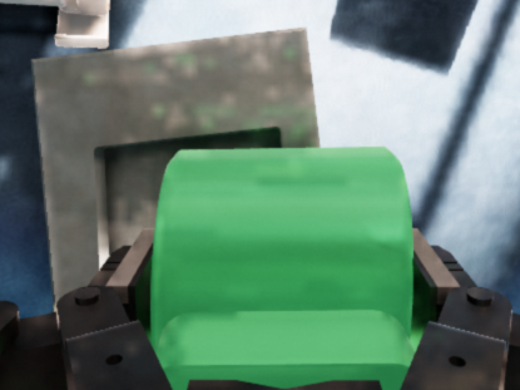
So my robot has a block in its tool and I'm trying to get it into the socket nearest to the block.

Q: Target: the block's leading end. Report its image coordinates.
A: (278, 244)

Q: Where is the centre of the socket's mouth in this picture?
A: (191, 228)

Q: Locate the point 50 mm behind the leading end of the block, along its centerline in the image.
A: (282, 335)

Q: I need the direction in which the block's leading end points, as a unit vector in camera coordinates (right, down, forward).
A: [0.01, -0.11, 0.99]

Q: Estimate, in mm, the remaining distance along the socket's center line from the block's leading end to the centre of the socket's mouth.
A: 14.5 mm

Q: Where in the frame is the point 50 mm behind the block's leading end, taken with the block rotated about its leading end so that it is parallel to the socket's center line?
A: (278, 299)

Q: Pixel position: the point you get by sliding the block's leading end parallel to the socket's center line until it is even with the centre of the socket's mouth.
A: (279, 233)

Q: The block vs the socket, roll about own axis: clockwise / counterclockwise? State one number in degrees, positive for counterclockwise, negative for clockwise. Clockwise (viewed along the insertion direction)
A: -5

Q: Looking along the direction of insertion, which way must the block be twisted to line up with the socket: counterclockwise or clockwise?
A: counterclockwise

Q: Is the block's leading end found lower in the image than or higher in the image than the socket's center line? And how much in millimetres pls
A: Lower, 1.7 mm

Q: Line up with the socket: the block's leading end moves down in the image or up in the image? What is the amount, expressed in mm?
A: Up, 1.7 mm

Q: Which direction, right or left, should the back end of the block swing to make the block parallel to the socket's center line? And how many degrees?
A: Left, 1°

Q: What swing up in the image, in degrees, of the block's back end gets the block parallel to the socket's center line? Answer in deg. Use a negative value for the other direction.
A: 9
